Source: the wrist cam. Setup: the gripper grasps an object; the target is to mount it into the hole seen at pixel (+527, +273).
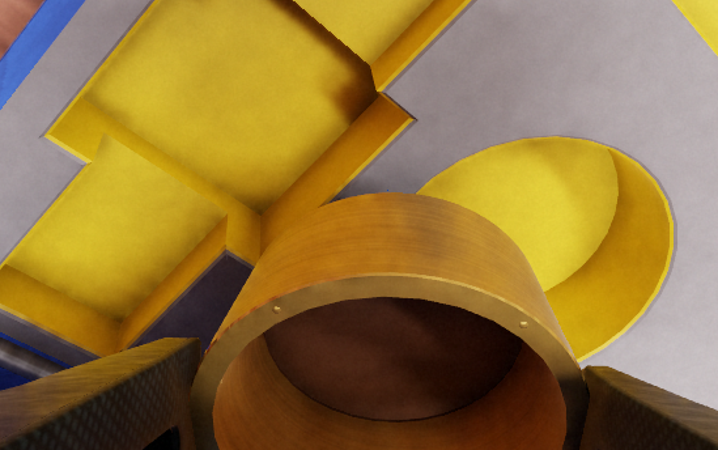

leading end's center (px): (394, 315)
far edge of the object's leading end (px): (431, 414)
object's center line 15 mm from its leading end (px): (392, 378)
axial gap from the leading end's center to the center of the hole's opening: 13.3 mm
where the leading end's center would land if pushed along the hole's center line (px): (385, 268)
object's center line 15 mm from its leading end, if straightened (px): (406, 378)

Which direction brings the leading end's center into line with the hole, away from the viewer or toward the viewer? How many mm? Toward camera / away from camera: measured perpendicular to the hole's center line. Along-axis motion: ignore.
11.4 mm away

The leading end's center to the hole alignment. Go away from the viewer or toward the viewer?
away

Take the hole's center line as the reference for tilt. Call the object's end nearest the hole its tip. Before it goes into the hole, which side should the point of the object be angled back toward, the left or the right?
It should be angled back toward the left.

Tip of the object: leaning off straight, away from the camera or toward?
Away

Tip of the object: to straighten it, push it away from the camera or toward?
Toward
